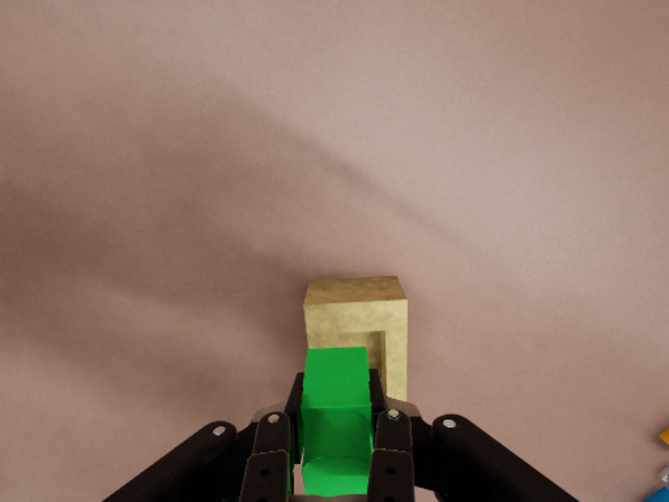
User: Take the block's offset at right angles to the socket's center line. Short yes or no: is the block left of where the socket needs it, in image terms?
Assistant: Yes

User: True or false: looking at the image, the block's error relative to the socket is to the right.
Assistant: False

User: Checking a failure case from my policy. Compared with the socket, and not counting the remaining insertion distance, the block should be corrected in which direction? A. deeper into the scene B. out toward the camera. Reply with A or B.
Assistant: A

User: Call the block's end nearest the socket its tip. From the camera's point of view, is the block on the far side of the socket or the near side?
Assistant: The near side

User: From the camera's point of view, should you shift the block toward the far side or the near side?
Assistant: The far side

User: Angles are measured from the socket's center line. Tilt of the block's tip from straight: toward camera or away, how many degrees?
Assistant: Toward, 5°

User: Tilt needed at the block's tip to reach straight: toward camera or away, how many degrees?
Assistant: Away, 5°
